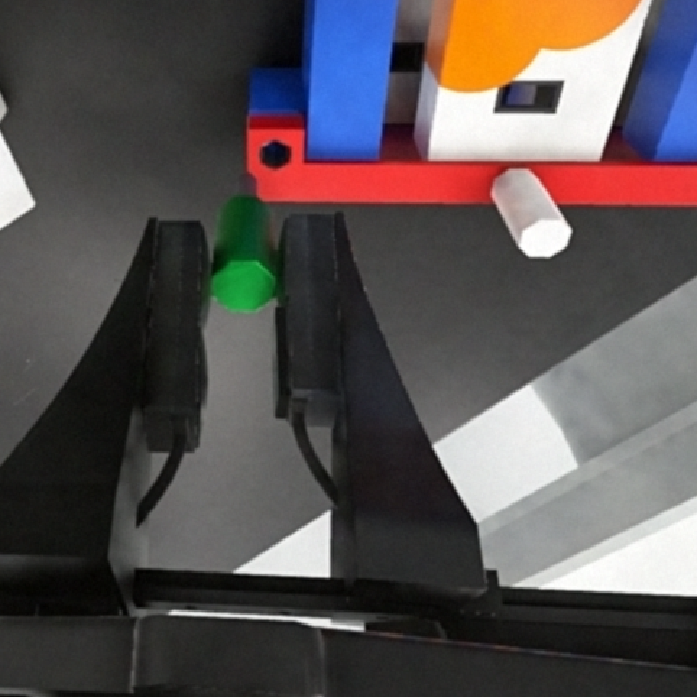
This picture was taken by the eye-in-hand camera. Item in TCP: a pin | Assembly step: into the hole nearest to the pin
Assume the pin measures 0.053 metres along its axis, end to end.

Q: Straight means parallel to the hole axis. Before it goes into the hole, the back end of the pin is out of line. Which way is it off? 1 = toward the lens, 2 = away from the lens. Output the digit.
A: 1
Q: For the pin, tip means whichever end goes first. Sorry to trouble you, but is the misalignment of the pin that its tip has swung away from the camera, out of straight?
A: Yes
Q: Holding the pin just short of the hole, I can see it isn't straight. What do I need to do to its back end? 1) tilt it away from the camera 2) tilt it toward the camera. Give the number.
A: 1
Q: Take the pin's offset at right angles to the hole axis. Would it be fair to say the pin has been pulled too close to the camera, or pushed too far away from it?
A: pushed
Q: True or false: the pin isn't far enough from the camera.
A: False
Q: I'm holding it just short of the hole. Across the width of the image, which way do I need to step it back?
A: To the right.
